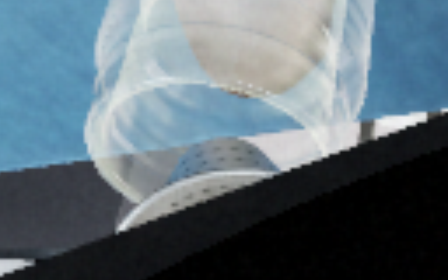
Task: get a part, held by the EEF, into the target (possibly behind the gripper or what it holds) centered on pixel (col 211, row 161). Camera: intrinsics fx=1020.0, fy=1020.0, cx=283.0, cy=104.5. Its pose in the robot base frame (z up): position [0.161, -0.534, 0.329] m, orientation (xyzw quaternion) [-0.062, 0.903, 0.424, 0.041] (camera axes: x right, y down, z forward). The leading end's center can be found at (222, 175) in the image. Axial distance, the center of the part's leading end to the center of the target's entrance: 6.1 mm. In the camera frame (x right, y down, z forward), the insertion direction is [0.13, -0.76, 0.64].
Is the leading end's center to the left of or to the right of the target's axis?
right
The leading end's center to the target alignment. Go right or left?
left
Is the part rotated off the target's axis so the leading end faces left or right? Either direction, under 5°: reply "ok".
left
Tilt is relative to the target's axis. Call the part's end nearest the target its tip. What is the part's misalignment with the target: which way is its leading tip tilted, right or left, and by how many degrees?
Left, 11 degrees
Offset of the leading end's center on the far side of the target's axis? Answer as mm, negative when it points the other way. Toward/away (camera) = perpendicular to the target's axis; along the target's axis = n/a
-4.6
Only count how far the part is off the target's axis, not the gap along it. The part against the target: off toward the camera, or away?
toward the camera
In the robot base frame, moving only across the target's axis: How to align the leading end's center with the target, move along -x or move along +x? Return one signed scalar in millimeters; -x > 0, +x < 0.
-3.4
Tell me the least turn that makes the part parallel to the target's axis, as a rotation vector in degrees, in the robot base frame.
[-16, 13, 0]
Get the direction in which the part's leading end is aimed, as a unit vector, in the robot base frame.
[0.22, 0.27, -0.94]
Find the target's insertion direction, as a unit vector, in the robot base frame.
[0.00, 0.00, -1.00]
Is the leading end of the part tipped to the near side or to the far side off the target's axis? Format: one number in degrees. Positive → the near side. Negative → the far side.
-17
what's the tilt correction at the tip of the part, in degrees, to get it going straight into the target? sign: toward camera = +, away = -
+17°
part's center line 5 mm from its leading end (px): (224, 190)
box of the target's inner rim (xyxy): [99, 85, 324, 225]
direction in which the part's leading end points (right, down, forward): [-0.12, -0.58, 0.81]
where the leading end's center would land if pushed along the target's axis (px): (227, 152)
